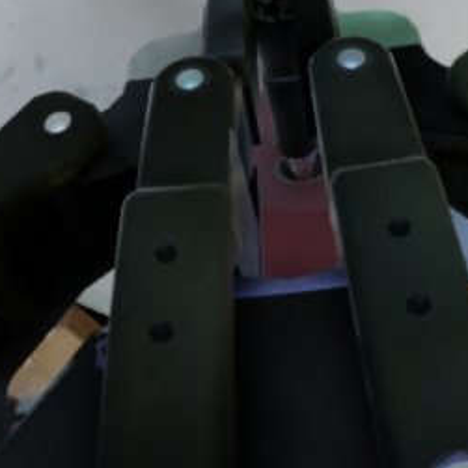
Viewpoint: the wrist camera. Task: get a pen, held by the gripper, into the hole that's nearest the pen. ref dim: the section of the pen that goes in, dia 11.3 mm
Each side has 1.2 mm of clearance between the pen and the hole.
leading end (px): [303, 177]
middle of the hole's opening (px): [303, 165]
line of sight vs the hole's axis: 51 degrees
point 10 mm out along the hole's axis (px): [298, 137]

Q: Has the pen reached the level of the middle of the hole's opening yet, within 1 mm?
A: yes
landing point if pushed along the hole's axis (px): [304, 179]
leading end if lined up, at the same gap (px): [302, 164]

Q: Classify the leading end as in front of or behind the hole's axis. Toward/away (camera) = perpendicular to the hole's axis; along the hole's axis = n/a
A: in front

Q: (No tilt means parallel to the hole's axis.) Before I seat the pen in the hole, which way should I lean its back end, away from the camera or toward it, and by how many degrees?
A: Away from the camera, by 20 degrees.

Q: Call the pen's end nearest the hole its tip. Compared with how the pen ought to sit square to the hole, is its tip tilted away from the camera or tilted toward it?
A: Away from the camera
